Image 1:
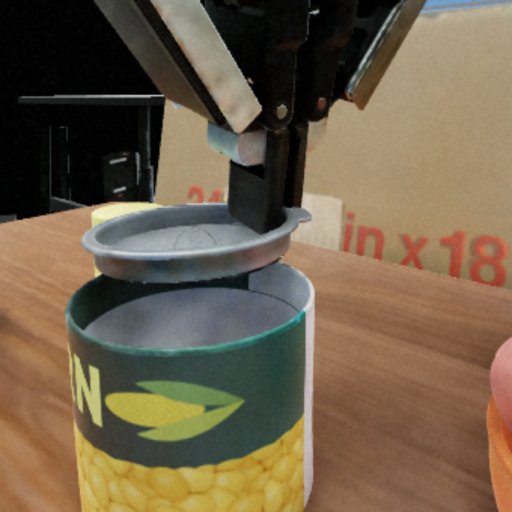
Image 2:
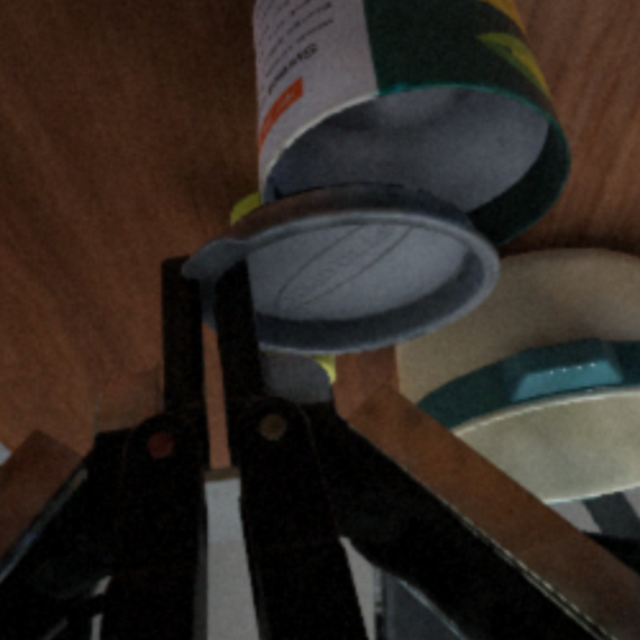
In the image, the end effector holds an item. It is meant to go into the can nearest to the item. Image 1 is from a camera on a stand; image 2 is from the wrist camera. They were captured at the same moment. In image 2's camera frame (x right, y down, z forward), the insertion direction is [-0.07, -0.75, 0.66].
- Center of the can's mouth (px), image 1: [195, 290]
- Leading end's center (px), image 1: [195, 251]
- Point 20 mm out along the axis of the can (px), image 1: [192, 219]
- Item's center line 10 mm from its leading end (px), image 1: [193, 220]
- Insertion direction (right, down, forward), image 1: [0.00, 0.99, 0.14]
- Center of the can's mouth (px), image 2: [415, 191]
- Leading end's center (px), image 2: [341, 257]
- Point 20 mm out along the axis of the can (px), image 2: [433, 275]
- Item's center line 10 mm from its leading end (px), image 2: [347, 298]
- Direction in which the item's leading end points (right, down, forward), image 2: [-0.08, -0.76, 0.64]
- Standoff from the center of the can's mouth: 3.1 mm
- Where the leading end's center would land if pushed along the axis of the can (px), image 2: [340, 245]
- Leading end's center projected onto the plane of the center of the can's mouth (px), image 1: [195, 260]
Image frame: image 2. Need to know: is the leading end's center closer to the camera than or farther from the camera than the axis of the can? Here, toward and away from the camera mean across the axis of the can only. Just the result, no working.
Farther
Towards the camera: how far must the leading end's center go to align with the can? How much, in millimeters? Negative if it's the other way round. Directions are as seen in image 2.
16.5
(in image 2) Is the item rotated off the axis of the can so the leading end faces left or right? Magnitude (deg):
0 degrees
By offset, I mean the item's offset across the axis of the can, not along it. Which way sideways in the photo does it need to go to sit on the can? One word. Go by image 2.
right
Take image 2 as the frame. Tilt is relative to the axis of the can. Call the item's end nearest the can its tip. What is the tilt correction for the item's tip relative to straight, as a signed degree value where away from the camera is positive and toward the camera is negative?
+2°
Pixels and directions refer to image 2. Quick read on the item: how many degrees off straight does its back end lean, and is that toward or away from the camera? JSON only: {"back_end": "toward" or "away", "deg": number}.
{"back_end": "away", "deg": 2}
